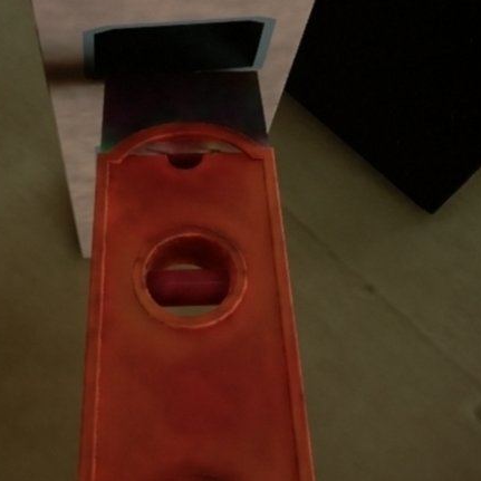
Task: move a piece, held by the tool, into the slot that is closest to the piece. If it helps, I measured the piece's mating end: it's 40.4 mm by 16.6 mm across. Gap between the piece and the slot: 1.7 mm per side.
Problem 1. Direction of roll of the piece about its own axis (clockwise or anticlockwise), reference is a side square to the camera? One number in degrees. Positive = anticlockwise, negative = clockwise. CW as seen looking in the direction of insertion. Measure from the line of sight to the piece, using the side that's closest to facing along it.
-3

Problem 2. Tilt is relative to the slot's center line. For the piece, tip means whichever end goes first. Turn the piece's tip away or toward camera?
toward

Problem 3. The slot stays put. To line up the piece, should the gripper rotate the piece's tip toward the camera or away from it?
Rotate the tip 10° toward the camera.

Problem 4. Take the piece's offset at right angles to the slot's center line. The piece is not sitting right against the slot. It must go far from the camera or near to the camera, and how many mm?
Near to the camera, by 6.4 mm.

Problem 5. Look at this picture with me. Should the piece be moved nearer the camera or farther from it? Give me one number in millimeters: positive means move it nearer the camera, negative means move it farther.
+6.4 mm

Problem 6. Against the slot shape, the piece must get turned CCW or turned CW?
CW

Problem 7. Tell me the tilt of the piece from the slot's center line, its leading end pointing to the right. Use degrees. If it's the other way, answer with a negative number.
5

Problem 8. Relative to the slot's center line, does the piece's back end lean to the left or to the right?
Left

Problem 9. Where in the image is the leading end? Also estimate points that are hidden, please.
(180, 79)

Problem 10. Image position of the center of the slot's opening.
(176, 49)

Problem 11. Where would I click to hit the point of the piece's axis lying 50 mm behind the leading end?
(185, 241)

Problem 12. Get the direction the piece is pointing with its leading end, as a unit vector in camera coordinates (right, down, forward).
[-0.01, -0.84, 0.55]

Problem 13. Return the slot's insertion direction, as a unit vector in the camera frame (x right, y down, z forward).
[-0.11, -0.91, 0.41]

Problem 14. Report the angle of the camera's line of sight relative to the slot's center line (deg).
53°

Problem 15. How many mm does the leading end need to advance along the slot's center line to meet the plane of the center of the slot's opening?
4.8 mm

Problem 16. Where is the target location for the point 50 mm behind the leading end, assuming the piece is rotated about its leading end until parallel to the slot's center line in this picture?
(205, 254)

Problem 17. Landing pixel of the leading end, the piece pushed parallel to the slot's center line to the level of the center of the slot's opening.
(178, 64)
